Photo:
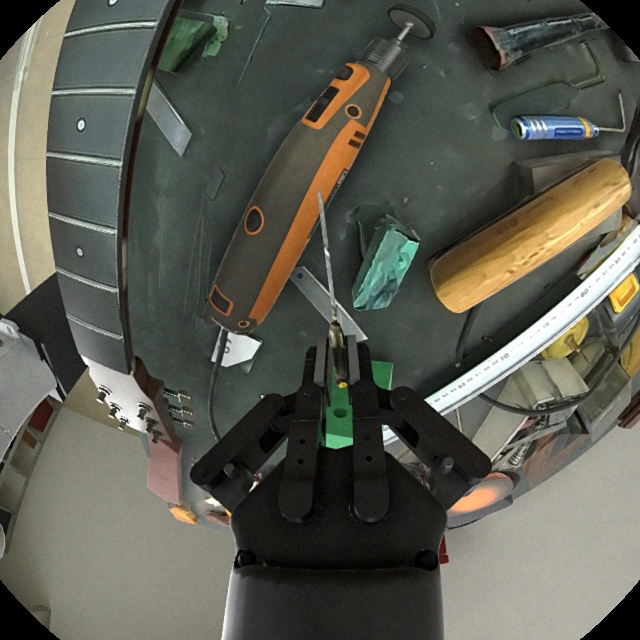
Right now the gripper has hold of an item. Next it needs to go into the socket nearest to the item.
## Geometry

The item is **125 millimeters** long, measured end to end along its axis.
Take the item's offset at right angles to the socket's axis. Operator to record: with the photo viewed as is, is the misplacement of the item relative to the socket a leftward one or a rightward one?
Rightward

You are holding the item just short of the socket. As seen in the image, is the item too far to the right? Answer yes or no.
Yes

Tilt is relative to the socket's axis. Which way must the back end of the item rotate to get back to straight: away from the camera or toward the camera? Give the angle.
Toward the camera, 2°

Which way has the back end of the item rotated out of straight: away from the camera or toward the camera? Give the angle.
Away from the camera, 2°

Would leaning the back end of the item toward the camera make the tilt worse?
No
